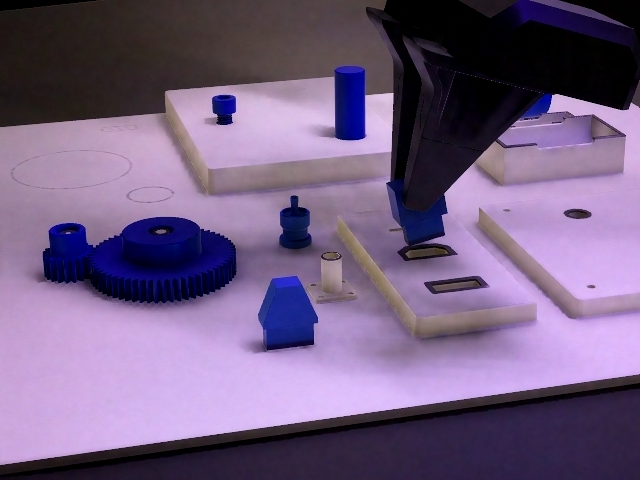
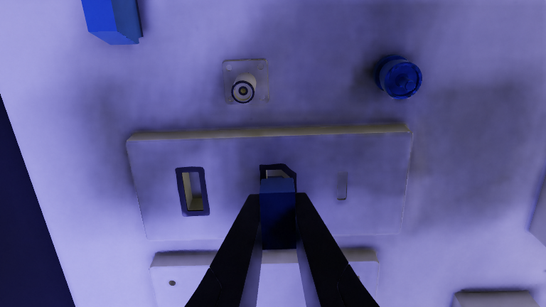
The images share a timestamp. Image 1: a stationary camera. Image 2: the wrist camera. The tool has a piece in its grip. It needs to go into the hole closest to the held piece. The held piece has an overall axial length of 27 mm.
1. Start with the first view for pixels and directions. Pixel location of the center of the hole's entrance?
(425, 251)

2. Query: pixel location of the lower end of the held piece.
(424, 237)

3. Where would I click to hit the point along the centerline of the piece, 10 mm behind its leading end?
(420, 216)

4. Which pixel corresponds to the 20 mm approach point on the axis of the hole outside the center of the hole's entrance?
(426, 207)

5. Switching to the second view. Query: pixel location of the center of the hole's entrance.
(278, 188)

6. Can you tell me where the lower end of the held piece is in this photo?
(278, 194)

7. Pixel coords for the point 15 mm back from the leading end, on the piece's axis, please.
(278, 208)

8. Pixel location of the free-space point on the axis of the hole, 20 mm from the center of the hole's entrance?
(278, 215)

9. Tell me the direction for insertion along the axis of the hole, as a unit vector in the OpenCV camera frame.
[0.01, -0.41, 0.91]

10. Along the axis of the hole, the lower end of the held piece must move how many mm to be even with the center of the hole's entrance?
6 mm

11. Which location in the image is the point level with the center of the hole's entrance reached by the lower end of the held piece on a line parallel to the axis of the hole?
(277, 187)

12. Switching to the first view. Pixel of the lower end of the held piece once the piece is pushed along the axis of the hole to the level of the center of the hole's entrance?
(424, 251)

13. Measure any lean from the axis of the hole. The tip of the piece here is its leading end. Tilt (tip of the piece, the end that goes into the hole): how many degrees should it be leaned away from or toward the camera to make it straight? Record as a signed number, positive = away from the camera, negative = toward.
-3°

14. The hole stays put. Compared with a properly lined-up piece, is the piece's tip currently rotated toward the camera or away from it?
The tip is rotated 3° away from the camera.

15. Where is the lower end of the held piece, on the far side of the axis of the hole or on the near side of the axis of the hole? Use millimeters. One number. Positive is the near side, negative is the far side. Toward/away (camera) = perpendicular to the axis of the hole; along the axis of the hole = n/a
0

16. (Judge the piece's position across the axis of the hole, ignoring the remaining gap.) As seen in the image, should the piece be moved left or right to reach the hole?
Right

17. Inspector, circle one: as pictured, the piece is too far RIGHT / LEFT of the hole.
Left

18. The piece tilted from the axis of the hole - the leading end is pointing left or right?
Right

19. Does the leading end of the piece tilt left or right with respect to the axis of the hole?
Right

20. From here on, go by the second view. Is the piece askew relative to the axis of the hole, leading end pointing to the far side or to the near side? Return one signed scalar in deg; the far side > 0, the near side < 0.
11

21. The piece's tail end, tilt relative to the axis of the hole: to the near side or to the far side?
Near side
